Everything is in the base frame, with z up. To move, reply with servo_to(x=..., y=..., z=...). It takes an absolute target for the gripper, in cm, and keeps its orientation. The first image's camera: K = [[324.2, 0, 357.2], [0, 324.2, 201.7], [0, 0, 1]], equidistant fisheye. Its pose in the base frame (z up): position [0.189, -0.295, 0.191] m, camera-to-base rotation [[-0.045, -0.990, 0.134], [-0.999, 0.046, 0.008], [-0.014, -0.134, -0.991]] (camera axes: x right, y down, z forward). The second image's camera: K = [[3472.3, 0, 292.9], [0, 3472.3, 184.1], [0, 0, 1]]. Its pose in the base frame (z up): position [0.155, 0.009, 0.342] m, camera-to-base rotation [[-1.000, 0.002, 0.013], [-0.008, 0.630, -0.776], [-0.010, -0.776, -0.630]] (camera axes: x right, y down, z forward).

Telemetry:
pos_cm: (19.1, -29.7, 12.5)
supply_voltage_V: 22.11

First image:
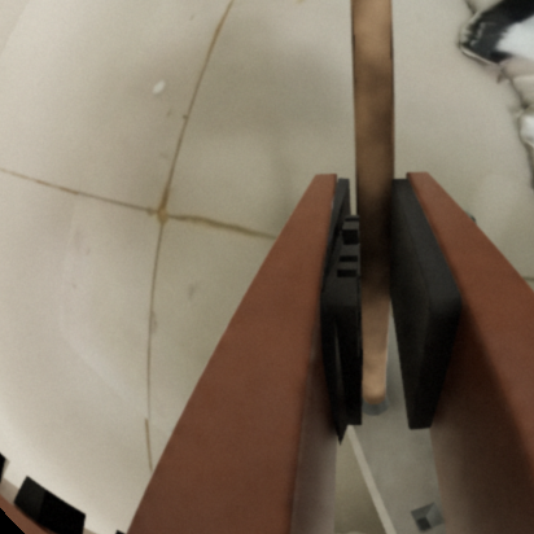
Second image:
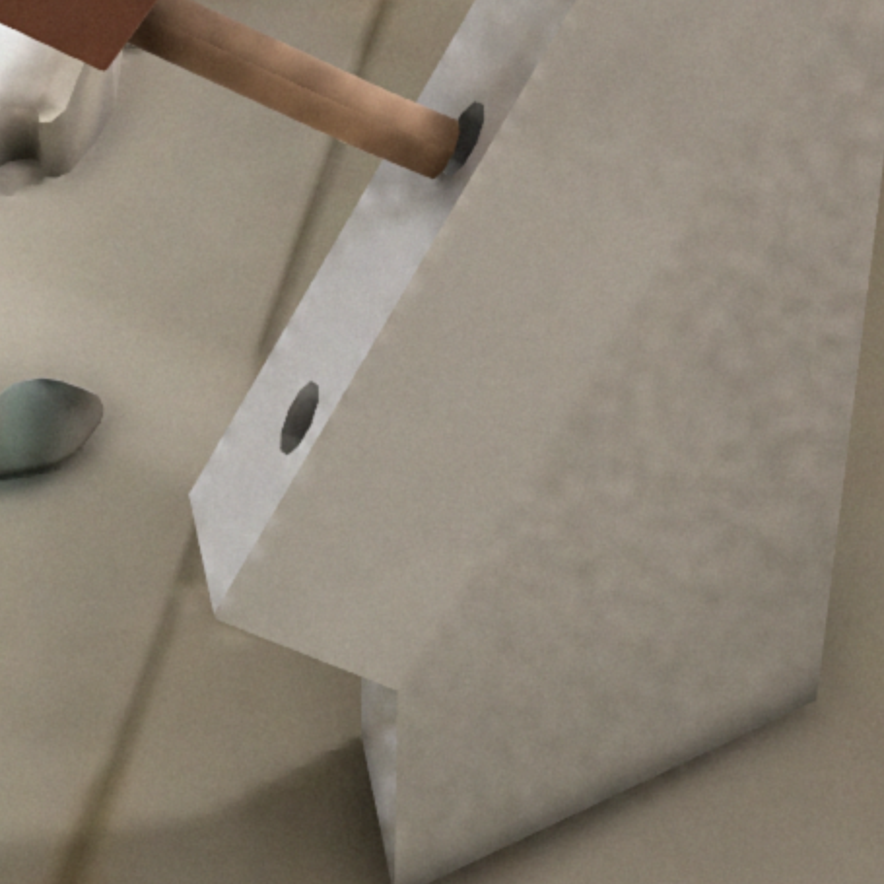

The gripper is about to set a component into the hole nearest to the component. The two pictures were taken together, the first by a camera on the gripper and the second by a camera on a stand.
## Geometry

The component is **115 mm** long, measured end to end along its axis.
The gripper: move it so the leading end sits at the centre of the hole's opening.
servo_to(x=18.9, y=-29.7, z=12.7)

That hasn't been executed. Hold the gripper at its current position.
servo_to(x=19.1, y=-29.7, z=12.5)

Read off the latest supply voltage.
22.11 V
